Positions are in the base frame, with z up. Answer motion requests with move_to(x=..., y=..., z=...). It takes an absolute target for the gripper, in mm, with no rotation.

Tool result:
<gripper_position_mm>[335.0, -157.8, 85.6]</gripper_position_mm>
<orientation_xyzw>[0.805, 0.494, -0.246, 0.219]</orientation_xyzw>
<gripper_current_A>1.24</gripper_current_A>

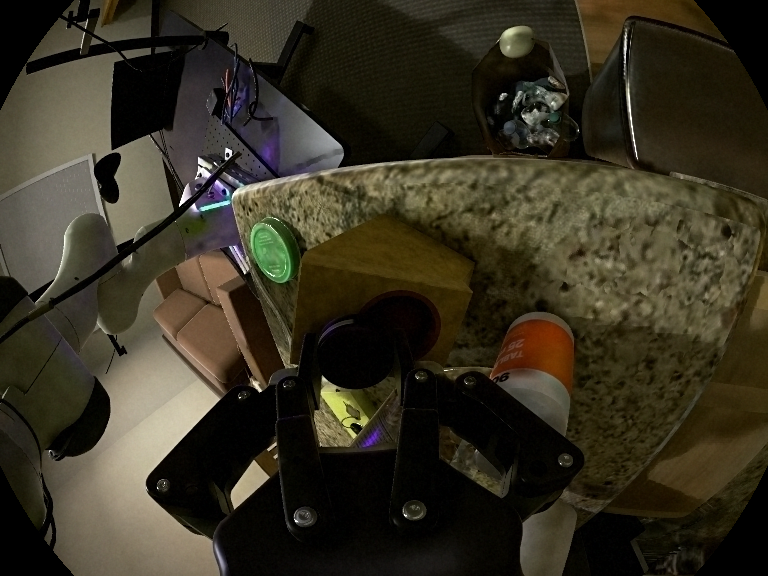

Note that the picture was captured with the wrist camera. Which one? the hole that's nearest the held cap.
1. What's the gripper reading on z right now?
85.6
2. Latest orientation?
[0.805, 0.494, -0.246, 0.219]
